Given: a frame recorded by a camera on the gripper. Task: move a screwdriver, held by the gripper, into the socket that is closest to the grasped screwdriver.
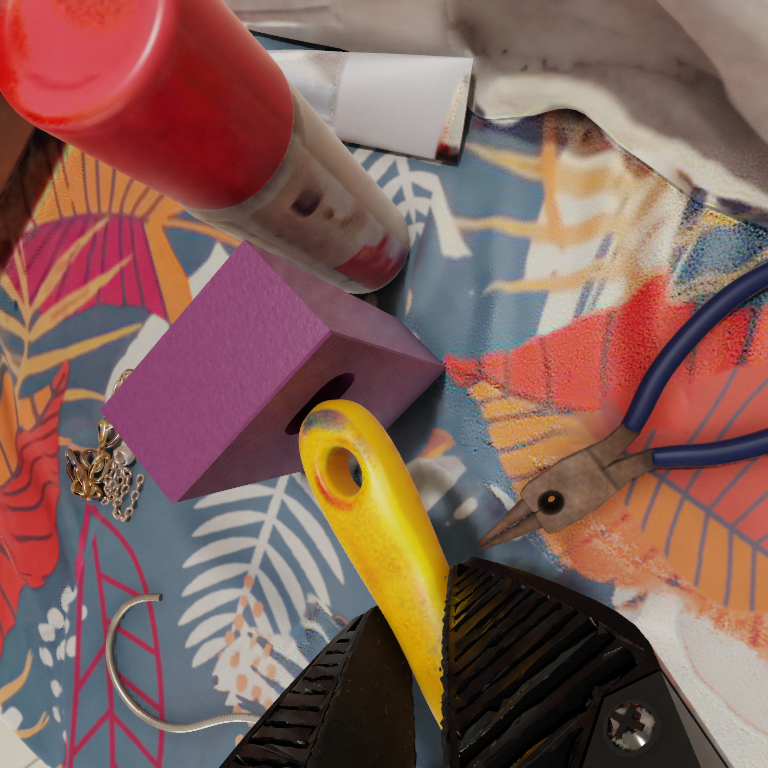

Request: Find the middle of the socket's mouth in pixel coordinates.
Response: (320, 404)
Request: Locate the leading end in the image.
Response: (321, 402)
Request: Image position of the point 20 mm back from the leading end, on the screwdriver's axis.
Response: (363, 486)
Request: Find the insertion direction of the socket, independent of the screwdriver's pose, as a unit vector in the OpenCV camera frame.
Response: [-0.67, -0.71, 0.23]
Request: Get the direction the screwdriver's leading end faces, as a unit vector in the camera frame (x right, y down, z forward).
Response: [-0.46, -0.85, 0.26]
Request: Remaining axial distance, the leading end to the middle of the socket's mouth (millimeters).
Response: 3 mm
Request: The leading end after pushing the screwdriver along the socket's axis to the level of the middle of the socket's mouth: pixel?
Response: (312, 393)
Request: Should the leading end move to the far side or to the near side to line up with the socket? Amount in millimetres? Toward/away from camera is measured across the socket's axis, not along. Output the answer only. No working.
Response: 10 mm to the far side
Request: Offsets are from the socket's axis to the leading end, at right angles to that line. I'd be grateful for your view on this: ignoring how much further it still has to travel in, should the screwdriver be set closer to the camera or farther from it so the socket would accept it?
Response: farther
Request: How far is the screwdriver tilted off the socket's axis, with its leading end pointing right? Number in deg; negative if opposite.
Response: 14.6
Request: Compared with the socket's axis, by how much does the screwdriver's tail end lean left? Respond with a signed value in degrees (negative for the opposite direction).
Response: 14.6
